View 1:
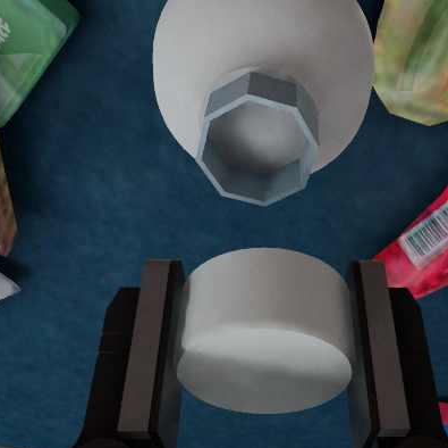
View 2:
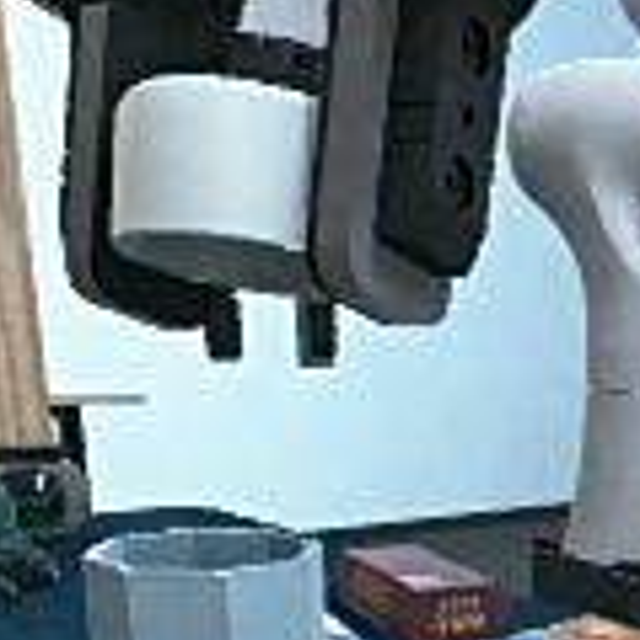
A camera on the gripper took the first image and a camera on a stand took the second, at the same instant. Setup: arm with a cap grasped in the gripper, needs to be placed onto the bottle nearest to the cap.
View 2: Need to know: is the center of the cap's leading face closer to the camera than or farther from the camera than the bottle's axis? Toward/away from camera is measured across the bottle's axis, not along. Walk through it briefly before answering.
View 2: leading end at (255, 269), bottle at (206, 548)
View 1: leading end at (266, 303), bottle at (256, 154)
Let g be the gap along the axis, d the offset away from view 2's camera, and s the offset to the right in view 2
s ≈ 8.6 mm
In view 2 it looks 37.5 mm out along the axis: 0.98 g + 0.2 d - 0.01 s = 37.5
In view 1 it looks 5.0 mm across the axis (right is positive): 0.75 d - 0.66 s = 5.0
Solving: g = 35.4 mm, d = 14.2 mm
So: Farther
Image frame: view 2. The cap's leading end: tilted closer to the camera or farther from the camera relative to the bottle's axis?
Closer
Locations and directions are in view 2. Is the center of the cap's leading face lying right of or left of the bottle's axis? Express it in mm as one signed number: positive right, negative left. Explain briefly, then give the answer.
Leading end at (255, 269), bottle at (206, 548)
Gap along the axis ≈ 35.5 mm
Pushed straight on, it lands at (270, 528)
Its miss has a component of 64.5 px right
Scale that way ≈ 7.46 px/mm
Offset = 64.5 / 7.46 = 8.6 mm
So: 8.6
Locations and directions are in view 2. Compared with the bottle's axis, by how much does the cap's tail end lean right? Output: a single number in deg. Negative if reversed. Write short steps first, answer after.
Leading end at (255, 269)
10 mm back along its center line: (259, 191)
If it were straight, that would be at (250, 187)
The difference has a component of 9.2 px right
At about 7.82 px/mm, that's 9.2 / 7.82 = 1.2 mm
Its tail end leans asin(1.2 / 10) = 7° that way, so its leading end points left
So: 7
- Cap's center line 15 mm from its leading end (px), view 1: (264, 364)
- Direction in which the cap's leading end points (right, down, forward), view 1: [0.00, -0.78, 0.63]
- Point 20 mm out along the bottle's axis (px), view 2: (194, 392)
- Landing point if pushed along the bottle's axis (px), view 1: (270, 209)
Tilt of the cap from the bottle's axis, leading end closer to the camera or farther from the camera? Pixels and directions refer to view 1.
Closer
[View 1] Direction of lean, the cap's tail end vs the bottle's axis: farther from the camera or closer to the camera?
Farther
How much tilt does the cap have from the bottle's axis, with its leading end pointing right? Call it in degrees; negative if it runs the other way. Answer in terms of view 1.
-1
